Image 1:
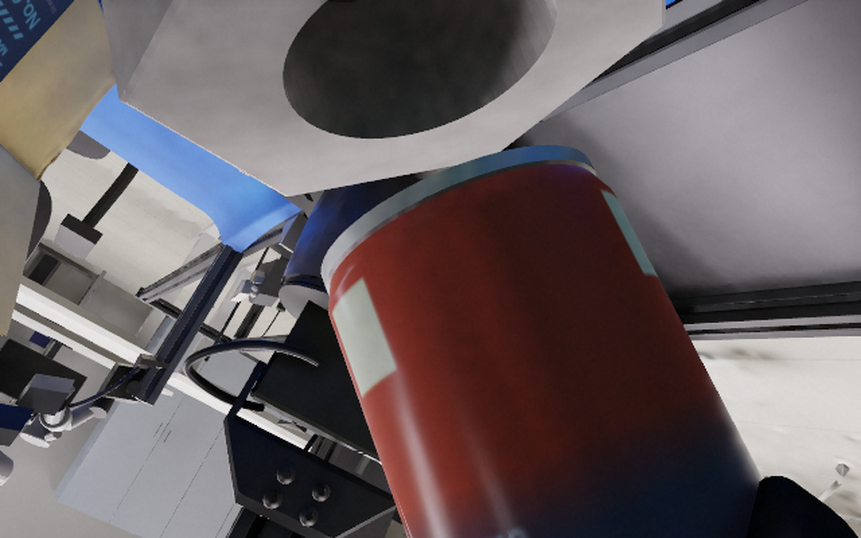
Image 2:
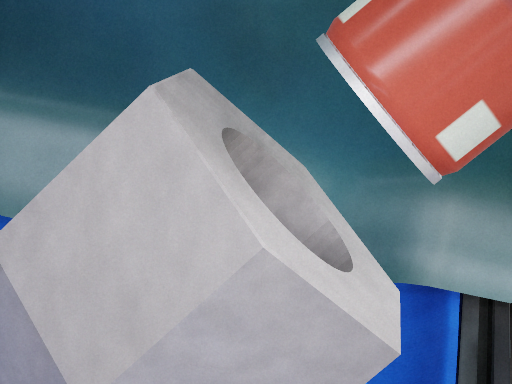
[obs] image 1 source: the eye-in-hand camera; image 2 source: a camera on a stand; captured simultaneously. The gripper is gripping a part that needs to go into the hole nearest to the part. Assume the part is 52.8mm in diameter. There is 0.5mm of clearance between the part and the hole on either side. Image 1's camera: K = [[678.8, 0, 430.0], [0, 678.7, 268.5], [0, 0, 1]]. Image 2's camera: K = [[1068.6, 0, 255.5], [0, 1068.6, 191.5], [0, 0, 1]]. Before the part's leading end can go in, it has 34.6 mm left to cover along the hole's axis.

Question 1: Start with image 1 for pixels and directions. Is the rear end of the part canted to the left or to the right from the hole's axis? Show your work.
Leading end at (458, 229)
50 mm back along its center line: (579, 508)
If it were straight, that would be at (554, 517)
The difference has a component of 26.1 px to the right
At about 6.48 px/mm, that's 26.1 / 6.48 = 4.0 mm
Its rear end leans asin(4.0 / 50) = 5° that way, so its leading end points to the left
Answer: right
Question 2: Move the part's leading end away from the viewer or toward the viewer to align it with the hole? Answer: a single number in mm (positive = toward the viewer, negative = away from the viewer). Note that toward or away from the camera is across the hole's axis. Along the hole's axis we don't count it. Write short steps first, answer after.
Image 1: leading end at (458, 229), hole at (422, 60)
Image 2: leading end at (375, 111), hole at (288, 198)
Let g be the gap along the axis, d the offset away from image 1's camera, and s the offset to the right in image 1
s ≈ -3.9 mm
In image 1 it looks 29.0 mm out along the axis: 0.83 g + 0.56 d + 0.01 s = 29.0
In image 2 it looks -1.8 mm across the axis (down is positive): 0.82 d + 0.58 s = -1.8
Solving: g = 34.6 mm, d = 0.6 mm
Answer: 0.6
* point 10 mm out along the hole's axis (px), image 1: (437, 104)
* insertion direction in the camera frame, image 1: [-0.29, -0.91, 0.30]
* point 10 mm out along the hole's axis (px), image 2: (314, 175)
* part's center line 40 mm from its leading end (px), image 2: (493, 15)
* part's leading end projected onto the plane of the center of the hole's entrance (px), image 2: (282, 195)
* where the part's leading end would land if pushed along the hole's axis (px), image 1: (404, 68)
